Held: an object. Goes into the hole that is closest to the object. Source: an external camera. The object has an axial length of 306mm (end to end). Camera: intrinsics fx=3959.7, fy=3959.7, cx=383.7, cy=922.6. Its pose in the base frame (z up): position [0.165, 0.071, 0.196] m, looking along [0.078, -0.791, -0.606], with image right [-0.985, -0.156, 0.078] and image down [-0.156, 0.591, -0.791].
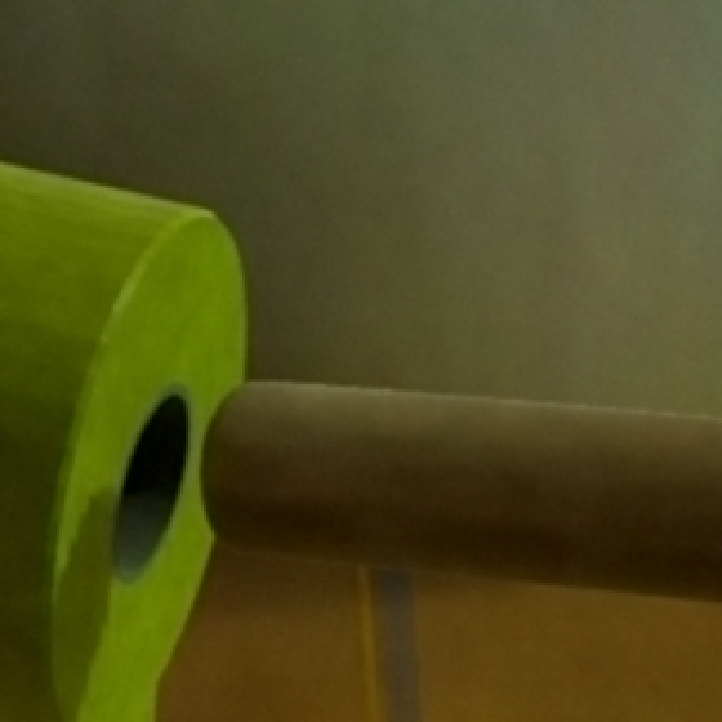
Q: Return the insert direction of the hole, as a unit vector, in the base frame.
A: [0.99, -0.16, 0.00]
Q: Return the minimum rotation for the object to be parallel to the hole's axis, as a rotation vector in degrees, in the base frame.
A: [-2, -11, 3]
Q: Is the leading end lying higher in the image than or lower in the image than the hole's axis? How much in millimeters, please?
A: higher, 2.2 mm
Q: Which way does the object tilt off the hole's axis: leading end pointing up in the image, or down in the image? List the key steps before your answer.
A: Leading end at (219, 464)
20 mm back along its center line: (505, 489)
If it were straight, that would be at (510, 535)
The difference has a component of 42.3 px up in the image
At about 15.74 px/mm, that's 42.3 / 15.74 = 2.7 mm
Its back end leans asin(2.7 / 20) = 8° that way, so its leading end points down in the image
=> down
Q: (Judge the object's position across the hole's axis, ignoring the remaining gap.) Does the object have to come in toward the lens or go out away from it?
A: out
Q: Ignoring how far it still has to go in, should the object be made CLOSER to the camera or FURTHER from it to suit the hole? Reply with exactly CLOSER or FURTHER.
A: FURTHER
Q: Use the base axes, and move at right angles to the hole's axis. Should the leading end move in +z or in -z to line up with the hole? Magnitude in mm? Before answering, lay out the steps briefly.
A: Move down in the image ≈ 2.2 mm, along [0.09, 0.53, -0.84]
Move away from the camera ≈ 9.2 mm, along [-0.14, -0.83, -0.54]
z: 2.2 × -0.84 + 9.2 × -0.54 = -6.8 mm
=> -z, 6.8 mm
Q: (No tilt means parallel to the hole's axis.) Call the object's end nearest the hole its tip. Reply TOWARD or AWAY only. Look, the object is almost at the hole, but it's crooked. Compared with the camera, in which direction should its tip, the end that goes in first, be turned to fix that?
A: TOWARD
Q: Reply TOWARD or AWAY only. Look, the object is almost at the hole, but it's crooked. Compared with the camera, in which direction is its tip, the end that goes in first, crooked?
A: AWAY
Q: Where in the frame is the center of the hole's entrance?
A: (153, 483)
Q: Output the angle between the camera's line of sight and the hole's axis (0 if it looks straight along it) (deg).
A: 73°
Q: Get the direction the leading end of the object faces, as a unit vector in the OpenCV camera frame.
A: [-0.92, -0.12, 0.36]
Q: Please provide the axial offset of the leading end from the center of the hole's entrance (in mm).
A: 6.8 mm
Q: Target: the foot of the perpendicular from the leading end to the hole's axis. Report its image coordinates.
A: (247, 506)
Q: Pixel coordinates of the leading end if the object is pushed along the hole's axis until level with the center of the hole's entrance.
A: (121, 441)
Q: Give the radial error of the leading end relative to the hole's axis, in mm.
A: 9.4 mm
